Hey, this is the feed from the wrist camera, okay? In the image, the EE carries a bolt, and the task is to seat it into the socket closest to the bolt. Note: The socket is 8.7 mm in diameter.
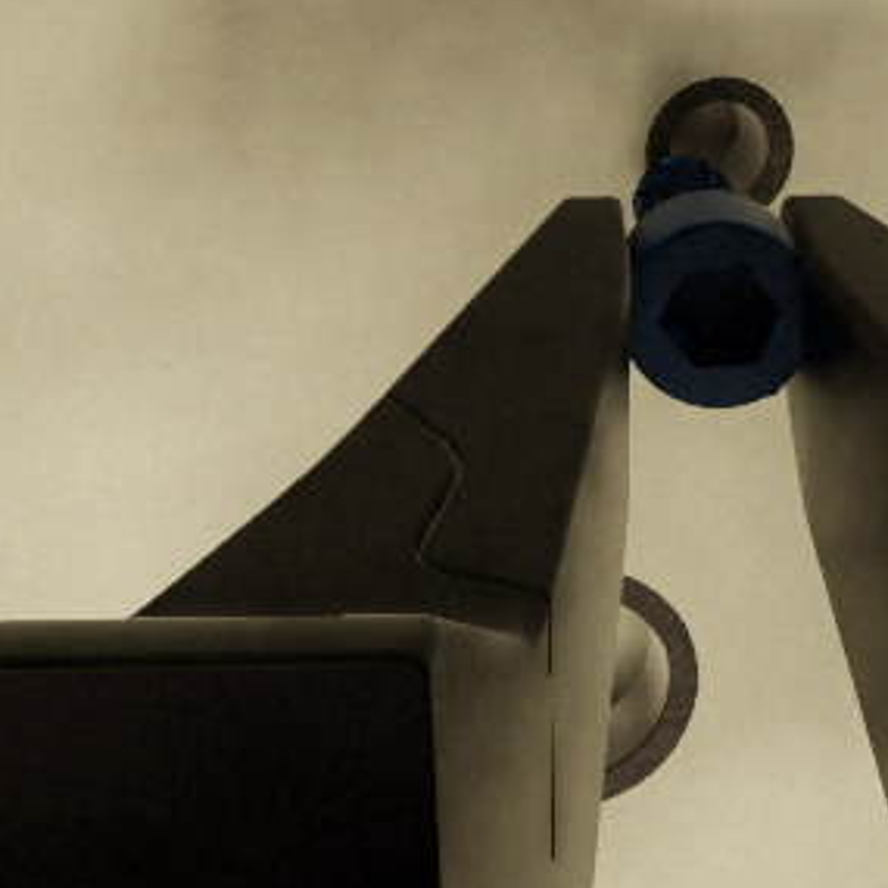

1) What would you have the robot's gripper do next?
Tilt the bolt's tail end 9° right, pivoting on its leading end. Move the bolt 4.2 mm right and 3.3 mm up in the image. Then push it straight in.
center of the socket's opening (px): (720, 152)
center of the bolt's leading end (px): (682, 202)
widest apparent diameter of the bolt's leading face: 101 px
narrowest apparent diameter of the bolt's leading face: 96 px
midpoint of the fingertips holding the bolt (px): (683, 267)
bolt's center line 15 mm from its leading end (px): (697, 253)
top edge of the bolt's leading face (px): (682, 153)
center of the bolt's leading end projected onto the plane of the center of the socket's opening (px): (672, 191)
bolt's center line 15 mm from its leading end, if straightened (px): (730, 253)
